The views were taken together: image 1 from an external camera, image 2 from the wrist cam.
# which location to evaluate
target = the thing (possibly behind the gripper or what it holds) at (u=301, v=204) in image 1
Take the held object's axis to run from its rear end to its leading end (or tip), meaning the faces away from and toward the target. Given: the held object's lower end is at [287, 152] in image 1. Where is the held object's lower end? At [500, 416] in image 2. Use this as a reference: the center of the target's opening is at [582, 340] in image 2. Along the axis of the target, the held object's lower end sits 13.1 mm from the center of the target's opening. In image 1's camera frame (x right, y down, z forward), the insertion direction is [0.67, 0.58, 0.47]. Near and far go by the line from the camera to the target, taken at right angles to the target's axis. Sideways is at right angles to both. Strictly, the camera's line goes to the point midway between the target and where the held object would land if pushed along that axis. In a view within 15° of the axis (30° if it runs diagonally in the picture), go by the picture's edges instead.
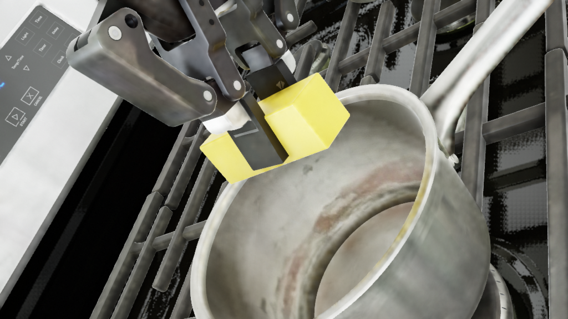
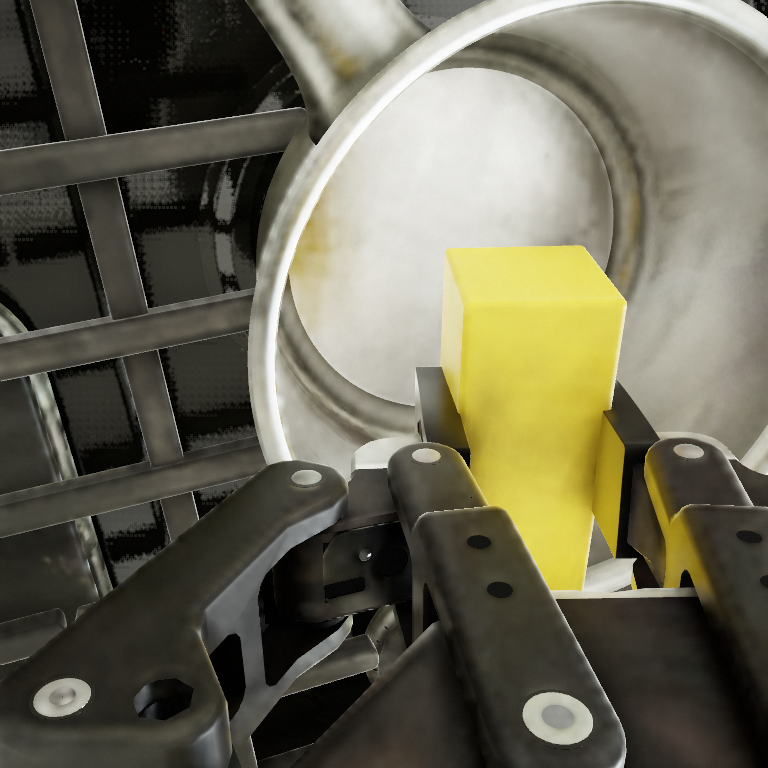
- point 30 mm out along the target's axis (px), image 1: [260, 169]
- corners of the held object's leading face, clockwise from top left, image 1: [254, 154], [351, 115], [329, 149], [230, 185]
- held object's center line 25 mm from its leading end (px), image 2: [524, 485]
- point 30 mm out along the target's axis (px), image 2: [656, 397]
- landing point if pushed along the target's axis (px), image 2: [476, 390]
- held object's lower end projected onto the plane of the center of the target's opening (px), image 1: [304, 167]
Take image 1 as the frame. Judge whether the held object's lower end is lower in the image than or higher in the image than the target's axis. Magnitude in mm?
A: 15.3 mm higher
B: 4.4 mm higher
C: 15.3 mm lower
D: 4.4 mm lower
A
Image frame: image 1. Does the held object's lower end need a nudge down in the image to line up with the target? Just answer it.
yes
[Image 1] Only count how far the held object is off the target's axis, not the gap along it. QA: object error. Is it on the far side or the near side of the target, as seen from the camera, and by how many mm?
Far side, 22.6 mm
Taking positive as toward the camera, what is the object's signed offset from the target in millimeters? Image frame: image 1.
-22.6 mm
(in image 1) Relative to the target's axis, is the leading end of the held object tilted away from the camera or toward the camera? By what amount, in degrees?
toward, 10°
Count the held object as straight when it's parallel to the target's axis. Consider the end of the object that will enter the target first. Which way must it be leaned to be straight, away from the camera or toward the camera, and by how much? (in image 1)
Away from the camera, 10°
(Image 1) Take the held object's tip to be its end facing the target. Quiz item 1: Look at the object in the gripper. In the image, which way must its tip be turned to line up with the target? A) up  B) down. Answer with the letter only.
A
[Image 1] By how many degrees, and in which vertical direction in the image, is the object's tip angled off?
9° down
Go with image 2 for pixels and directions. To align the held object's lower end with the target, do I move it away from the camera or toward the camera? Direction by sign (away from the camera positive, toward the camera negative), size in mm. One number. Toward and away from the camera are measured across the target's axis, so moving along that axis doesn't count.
+12.0
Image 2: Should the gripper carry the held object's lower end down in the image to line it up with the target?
no
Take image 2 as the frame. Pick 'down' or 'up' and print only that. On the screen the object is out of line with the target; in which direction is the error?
down
